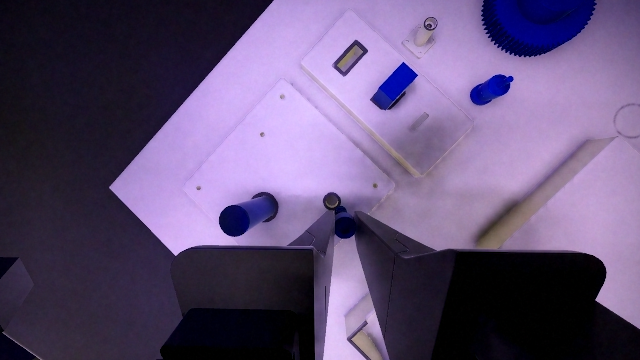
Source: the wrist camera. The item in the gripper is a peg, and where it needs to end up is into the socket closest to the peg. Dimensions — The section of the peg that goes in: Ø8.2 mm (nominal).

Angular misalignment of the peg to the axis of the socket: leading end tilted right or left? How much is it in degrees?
2° left

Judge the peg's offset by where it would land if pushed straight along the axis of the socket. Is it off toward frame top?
No

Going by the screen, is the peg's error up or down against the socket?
The error is down on the screen.

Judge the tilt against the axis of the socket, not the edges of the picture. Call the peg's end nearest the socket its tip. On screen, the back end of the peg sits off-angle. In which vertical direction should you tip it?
Up

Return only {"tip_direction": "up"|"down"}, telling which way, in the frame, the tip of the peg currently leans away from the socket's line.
{"tip_direction": "up"}

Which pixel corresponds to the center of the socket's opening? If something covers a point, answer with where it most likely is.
(331, 201)

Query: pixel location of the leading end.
(340, 211)

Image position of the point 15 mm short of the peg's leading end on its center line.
(342, 219)

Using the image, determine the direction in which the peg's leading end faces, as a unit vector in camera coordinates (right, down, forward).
[0.02, -0.15, 0.99]

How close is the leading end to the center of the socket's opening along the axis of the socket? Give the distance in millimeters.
Hard to tell when looking along the axis: probably 0 to 4 mm. A side view would help.

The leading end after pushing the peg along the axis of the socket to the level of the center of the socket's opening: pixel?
(340, 210)

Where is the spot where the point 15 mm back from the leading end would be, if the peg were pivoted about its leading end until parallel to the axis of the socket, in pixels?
(341, 215)

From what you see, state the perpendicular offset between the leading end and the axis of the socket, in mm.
8.9
